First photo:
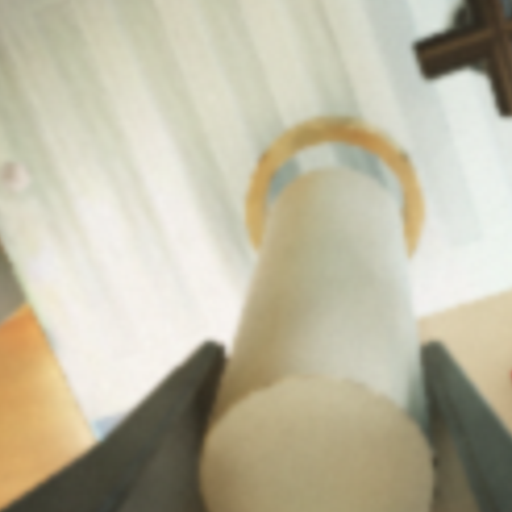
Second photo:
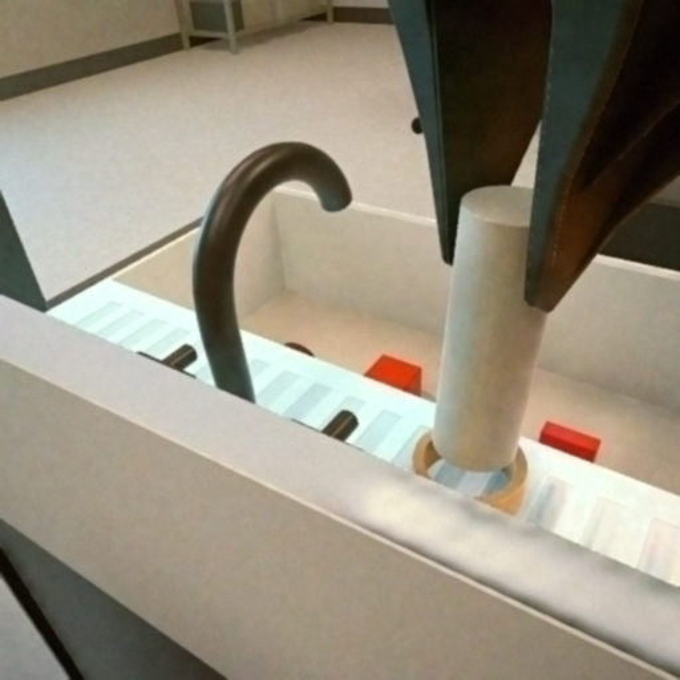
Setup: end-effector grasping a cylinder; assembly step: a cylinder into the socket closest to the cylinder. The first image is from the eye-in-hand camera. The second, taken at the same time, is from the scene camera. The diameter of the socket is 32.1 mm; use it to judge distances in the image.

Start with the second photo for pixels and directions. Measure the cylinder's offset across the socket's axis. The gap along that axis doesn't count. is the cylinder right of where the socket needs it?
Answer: yes
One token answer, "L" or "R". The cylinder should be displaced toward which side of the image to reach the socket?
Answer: L
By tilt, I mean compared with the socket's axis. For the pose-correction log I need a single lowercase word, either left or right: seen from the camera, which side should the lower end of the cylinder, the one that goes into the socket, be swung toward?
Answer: right
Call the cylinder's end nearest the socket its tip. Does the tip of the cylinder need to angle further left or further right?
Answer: Further right
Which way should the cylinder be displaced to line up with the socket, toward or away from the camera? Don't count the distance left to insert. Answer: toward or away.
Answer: toward
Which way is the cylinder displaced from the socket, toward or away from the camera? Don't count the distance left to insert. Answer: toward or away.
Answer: away
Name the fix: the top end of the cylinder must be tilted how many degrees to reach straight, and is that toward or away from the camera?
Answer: 2.8 degrees toward the camera
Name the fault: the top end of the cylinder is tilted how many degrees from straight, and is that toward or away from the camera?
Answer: 2.8 degrees away from the camera
